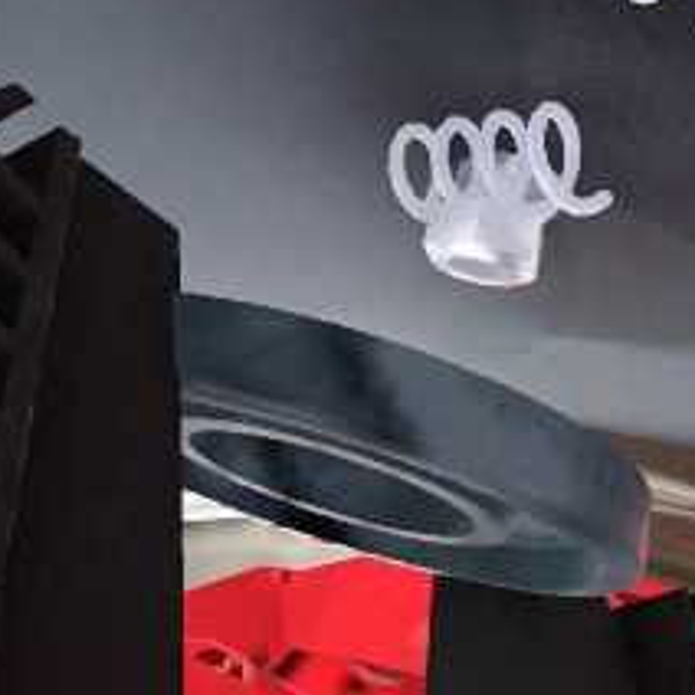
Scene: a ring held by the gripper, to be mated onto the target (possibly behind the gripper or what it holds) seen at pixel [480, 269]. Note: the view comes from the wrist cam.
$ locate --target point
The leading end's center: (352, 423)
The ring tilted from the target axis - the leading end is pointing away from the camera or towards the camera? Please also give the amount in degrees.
5.2 deg away

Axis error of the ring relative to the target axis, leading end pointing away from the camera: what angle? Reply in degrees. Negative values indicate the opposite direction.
5.2

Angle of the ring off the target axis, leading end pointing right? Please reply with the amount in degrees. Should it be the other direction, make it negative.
3.5

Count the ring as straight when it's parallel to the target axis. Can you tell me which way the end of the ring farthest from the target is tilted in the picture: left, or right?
Left
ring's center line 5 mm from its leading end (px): (331, 486)
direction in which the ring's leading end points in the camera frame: [0.27, -0.85, 0.46]
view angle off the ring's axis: 77.0 deg
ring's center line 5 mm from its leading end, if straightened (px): (335, 488)
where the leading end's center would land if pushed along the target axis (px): (396, 248)
